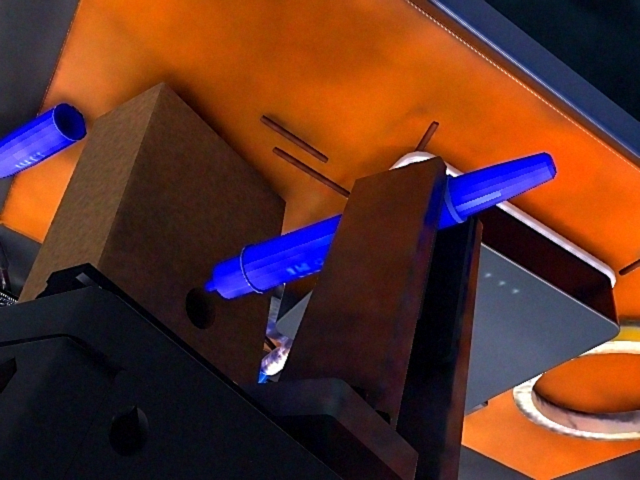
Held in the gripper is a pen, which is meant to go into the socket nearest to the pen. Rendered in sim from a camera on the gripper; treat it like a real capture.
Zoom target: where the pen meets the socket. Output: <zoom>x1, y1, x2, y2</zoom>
<zoom>90, 180, 310, 400</zoom>
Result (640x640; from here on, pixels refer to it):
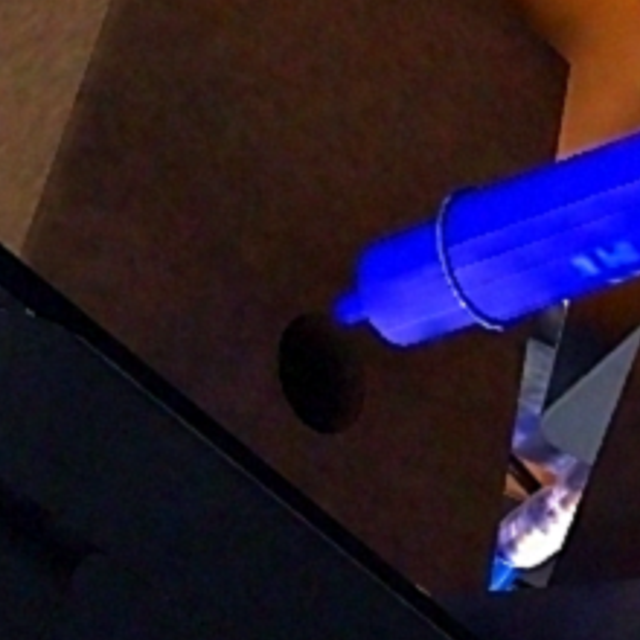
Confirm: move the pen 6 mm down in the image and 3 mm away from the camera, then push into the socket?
Yes. It's already straight, so go ahead.
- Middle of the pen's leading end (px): [338, 313]
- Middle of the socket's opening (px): [322, 372]
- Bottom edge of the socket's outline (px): [341, 433]
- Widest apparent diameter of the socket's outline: 125 px
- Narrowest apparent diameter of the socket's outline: 83 px
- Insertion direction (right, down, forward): [-0.83, 0.27, 0.49]
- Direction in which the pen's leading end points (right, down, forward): [-0.83, 0.30, 0.47]
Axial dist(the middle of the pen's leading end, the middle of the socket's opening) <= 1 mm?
No
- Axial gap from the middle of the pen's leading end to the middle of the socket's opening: 7 mm
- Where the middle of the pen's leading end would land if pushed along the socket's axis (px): [288, 329]
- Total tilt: 2°
